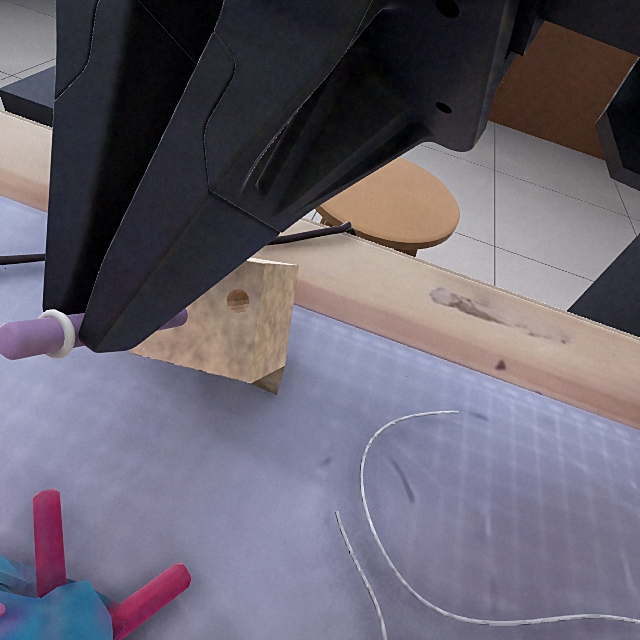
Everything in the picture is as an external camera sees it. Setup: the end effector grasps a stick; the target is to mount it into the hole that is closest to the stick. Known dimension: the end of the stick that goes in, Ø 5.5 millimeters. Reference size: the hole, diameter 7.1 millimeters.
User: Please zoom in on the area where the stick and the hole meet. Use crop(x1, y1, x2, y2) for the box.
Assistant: crop(120, 240, 260, 380)
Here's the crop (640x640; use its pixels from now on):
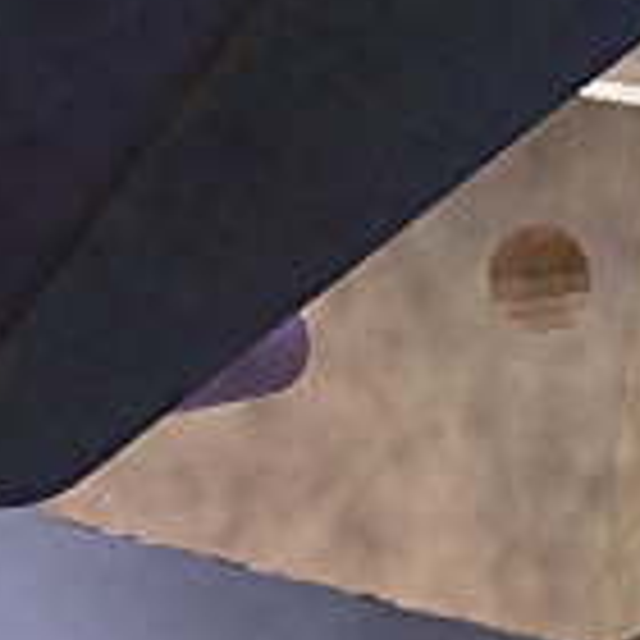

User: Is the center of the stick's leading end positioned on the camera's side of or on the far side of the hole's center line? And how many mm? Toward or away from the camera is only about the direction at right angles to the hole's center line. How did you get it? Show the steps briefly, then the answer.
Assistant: Leading end at (273, 338), hole at (539, 281)
Gap along the axis ≈ 26.2 mm
Pushed straight in, it lands at (525, 303)
Its miss has a component of 16.9 px away from the camera
Scale that way ≈ 14.27 px/mm
Offset = 16.9 / 14.27 = 1.2 mm
Answer: Far side, 1.2 mm

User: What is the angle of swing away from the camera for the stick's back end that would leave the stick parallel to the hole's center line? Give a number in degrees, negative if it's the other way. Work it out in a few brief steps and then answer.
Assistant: If it were straight, the stick would be seen about 36° from end-on
It's seen about 37° from end-on
Its back end leans 37 - 36 = 1° away from the camera, so its leading end points towards the camera
Answer: -1

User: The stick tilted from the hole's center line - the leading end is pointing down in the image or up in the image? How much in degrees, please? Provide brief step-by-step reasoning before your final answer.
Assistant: Leading end at (273, 338)
10 mm back along its center line: (135, 360)
If it were straight, that would be at (140, 356)
The difference has a component of 3.6 px down in the image
At about 22.0 px/mm, that's 3.6 / 22.0 = 0.2 mm
Its back end leans asin(0.2 / 10) = 1° that way, so its leading end points up in the image
Answer: Up, 1 degree
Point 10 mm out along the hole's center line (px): (456, 291)
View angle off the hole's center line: 28 degrees
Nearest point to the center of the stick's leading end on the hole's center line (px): (289, 310)
